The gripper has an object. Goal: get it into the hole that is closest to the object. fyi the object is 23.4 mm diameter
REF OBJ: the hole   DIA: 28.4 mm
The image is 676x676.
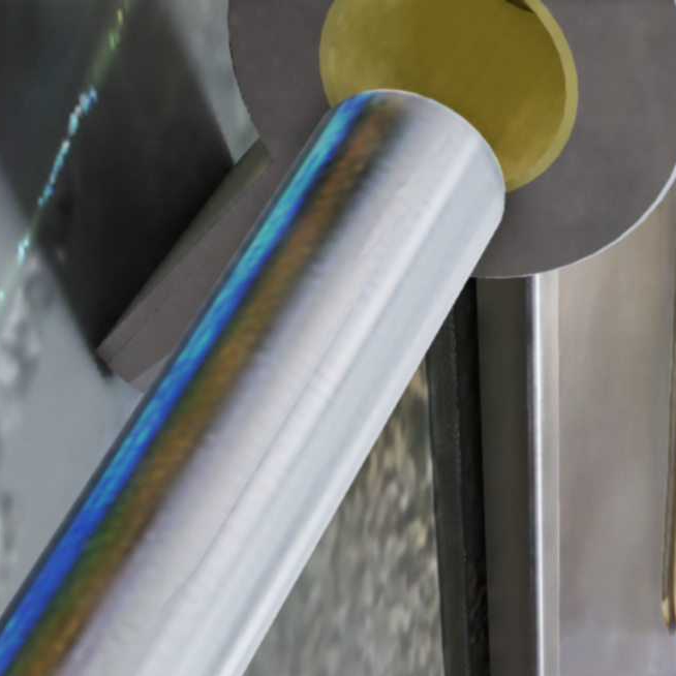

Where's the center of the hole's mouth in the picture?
(443, 83)
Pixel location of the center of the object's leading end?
(409, 172)
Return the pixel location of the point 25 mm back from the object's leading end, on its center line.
(311, 334)
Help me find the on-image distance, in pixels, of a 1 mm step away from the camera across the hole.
7.4
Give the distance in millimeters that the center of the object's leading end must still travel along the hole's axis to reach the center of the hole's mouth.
10.2 mm
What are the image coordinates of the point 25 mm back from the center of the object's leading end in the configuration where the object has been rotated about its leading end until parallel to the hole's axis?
(313, 317)
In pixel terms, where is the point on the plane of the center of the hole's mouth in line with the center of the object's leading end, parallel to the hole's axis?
(445, 118)
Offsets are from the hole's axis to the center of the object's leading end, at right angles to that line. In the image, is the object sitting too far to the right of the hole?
Yes
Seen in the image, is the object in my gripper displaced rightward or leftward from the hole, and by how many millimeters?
Rightward, 2.5 mm
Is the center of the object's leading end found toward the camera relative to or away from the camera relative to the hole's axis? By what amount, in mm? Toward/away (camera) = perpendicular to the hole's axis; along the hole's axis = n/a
3.8 mm away
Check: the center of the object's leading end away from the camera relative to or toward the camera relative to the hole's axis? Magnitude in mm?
3.8 mm away
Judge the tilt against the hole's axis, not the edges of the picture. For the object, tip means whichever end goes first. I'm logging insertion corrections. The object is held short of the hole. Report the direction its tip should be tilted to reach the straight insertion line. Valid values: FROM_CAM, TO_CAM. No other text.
FROM_CAM
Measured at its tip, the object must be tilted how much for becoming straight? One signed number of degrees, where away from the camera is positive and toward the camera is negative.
+6.1°
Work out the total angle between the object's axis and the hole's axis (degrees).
6.4
